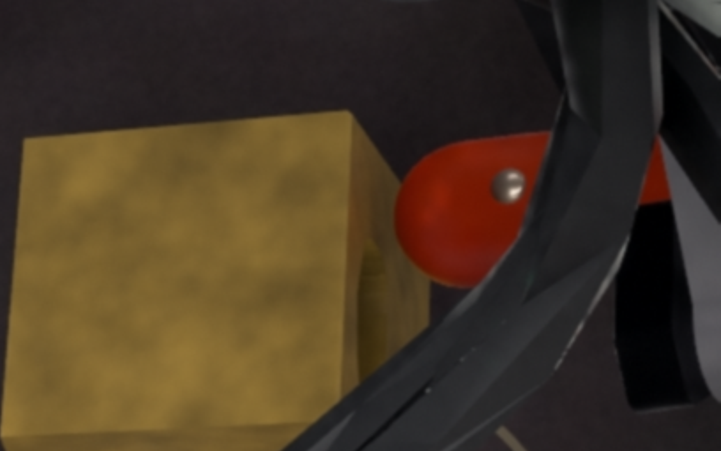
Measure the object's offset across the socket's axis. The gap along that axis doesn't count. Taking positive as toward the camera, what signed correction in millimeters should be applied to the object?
+5.7 mm
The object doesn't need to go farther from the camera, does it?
No, it doesn't.
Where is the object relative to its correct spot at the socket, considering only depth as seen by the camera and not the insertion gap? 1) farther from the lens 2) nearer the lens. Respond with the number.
1
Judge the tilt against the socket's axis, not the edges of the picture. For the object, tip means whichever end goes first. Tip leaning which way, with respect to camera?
Away from the camera.
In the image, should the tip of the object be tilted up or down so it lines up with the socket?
up
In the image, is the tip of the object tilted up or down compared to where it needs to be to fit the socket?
down
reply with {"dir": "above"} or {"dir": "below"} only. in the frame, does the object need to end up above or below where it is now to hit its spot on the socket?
{"dir": "below"}
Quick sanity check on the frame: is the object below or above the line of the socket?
Above
